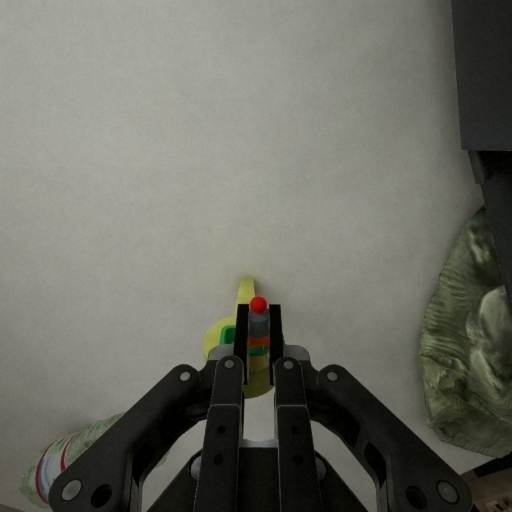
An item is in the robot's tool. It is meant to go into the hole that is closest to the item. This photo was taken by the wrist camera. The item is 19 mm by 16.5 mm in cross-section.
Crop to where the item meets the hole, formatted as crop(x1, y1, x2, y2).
crop(200, 250, 340, 390)
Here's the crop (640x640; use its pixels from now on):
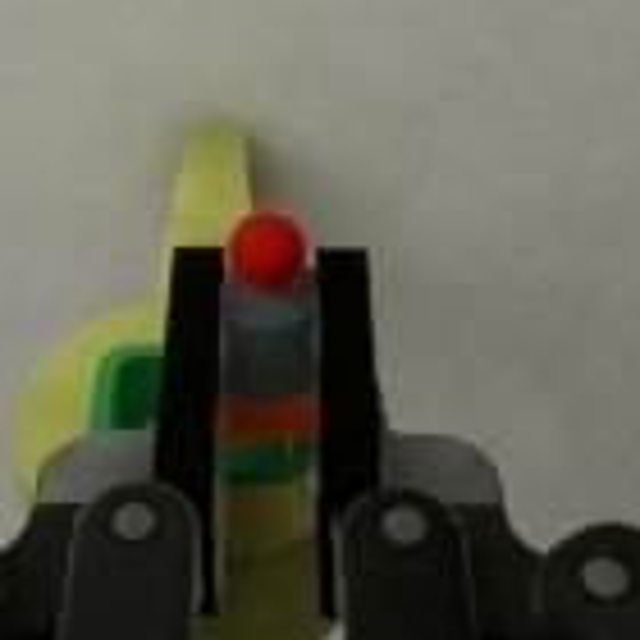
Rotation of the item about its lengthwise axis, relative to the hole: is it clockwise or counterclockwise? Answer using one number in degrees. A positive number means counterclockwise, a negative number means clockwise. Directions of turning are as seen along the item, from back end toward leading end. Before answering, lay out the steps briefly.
Across its leading end, its midline runs from (199, 406) to (336, 396)
Matched to the hole, that would run from (199, 401) to (336, 400)
So it's rolled about 5° counterclockwise
Final answer: 5
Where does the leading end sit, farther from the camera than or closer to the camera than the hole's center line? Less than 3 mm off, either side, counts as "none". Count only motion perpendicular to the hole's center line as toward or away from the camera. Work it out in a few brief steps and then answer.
Leading end at (268, 401), hole at (200, 410)
Gap along the axis ≈ 2.2 mm
Pushed straight in, it lands at (267, 413)
Its miss has a component of 4.2 px closer to the camera
Scale that way ≈ 5.4 px/mm
Offset = 4.2 / 5.4 = 0.8 mm
Final answer: none
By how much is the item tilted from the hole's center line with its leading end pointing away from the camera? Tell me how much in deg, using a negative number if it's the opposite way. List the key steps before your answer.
Leading end at (268, 401)
30 mm back along its center line: (265, 223)
If it were straight, that would be at (269, 213)
The difference has a component of 9.4 px closer to the camera
At about 4.87 px/mm, that's 9.4 / 4.87 = 1.9 mm
Its back end leans asin(1.9 / 30) = 4° that way, so its leading end points farther from the camera
Final answer: 4
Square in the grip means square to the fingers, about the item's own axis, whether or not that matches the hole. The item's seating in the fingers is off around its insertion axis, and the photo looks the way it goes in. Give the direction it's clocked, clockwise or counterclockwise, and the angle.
counterclockwise, 6°
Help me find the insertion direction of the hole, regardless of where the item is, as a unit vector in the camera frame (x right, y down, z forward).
[0.00, 0.89, 0.46]
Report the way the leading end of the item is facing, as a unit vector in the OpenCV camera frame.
[0.01, 0.86, 0.52]
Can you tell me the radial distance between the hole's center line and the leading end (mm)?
9.0
